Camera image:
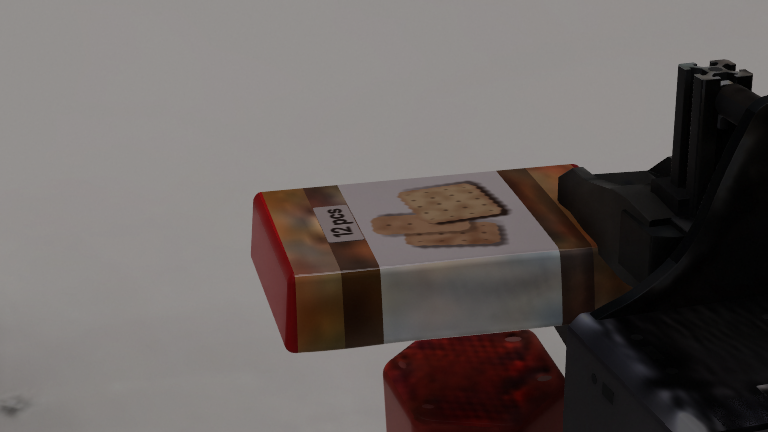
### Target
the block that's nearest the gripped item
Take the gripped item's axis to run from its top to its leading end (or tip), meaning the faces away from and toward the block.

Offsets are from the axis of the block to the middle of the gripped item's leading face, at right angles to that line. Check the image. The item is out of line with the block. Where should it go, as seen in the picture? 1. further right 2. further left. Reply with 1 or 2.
1
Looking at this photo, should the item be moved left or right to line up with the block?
It should be moved right.
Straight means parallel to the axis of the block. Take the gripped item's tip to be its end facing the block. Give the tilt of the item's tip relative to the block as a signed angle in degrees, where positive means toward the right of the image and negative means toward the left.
-2.6°
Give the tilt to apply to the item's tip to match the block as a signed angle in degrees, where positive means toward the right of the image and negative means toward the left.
+2.6°
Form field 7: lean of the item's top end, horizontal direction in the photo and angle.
Right, 2.6°
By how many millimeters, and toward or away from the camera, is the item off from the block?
17.3 mm toward the camera.
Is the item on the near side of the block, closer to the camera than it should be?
Yes
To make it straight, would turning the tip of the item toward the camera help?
No
